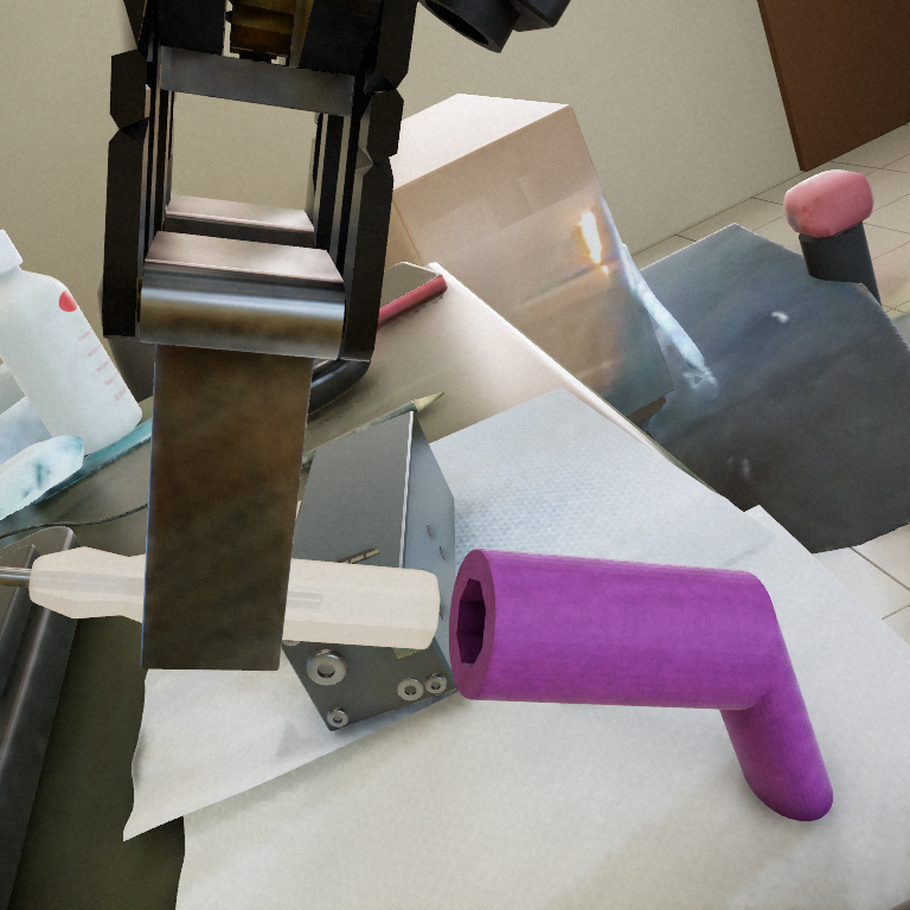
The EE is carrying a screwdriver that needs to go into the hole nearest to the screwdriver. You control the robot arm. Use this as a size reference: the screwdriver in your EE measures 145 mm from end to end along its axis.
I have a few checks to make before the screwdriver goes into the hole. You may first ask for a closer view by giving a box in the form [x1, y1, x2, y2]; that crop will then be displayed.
[230, 450, 520, 740]
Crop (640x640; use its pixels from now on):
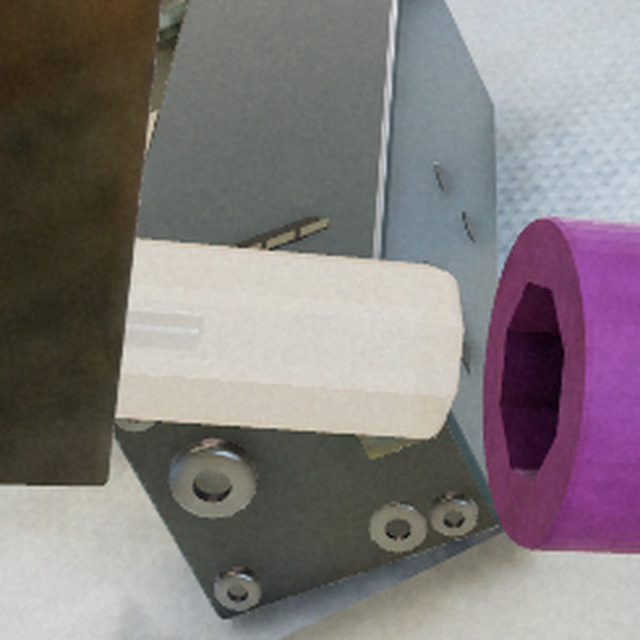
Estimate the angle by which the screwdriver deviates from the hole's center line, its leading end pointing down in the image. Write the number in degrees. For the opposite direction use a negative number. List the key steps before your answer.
Leading end at (445, 351)
20 mm back along its center line: (223, 334)
If it were straight, that would be at (224, 337)
The difference has a component of 3.6 px up in the image
At about 11.62 px/mm, that's 3.6 / 11.62 = 0.3 mm
Its back end leans asin(0.3 / 20) = 1° that way, so its leading end points down in the image
Answer: 1
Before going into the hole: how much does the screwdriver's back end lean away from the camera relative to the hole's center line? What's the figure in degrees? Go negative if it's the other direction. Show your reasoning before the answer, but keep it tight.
Leading end at (445, 351)
20 mm back along its center line: (223, 334)
If it were straight, that would be at (224, 337)
The difference has a component of 1.1 px away from the camera
At about 2.11 px/mm, that's 1.1 / 2.11 = 0.5 mm
Its back end leans asin(0.5 / 20) = 1° that way, so its leading end points toward the camera
Answer: 1
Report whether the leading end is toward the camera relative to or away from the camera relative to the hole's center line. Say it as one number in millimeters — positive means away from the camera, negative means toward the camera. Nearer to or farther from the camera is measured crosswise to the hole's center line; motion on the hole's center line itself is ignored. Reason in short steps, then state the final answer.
Leading end at (445, 351), hole at (530, 380)
Gap along the axis ≈ 7.4 mm
Pushed straight in, it lands at (523, 356)
Its miss has a component of 8.8 px away from the camera
Scale that way ≈ 3.46 px/mm
Offset = 8.8 / 3.46 = 2.5 mm
Answer: 2.5
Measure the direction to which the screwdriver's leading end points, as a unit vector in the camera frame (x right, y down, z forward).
[0.96, 0.12, 0.26]
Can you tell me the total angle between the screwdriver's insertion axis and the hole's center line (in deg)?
2
